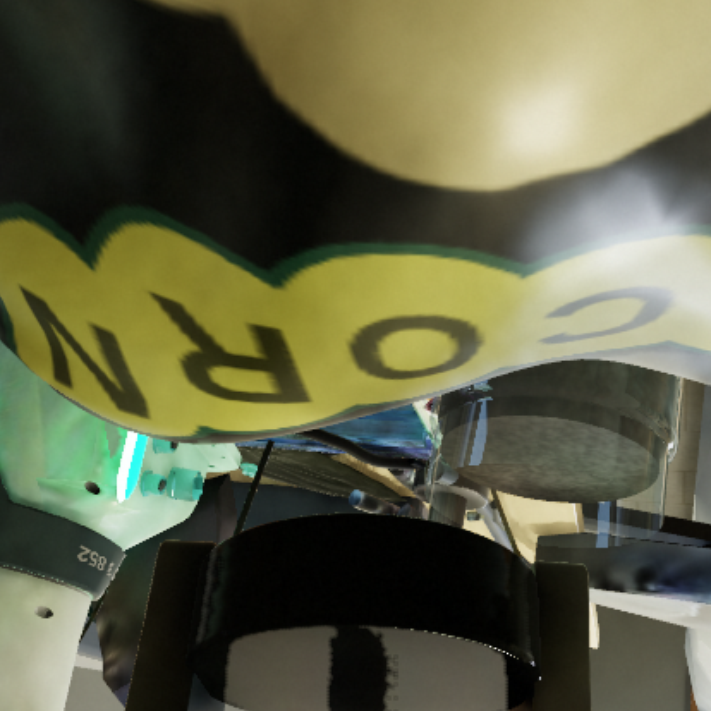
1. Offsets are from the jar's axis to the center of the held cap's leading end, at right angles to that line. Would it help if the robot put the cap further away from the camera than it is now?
Yes
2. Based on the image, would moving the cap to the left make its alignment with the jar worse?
Yes
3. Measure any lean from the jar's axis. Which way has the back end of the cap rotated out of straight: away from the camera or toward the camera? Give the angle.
Toward the camera, 11°
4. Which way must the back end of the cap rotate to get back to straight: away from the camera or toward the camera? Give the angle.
Away from the camera, 11°
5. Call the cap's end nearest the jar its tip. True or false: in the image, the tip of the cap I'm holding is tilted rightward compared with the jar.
False
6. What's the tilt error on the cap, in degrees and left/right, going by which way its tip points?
9° left
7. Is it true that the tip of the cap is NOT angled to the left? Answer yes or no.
no
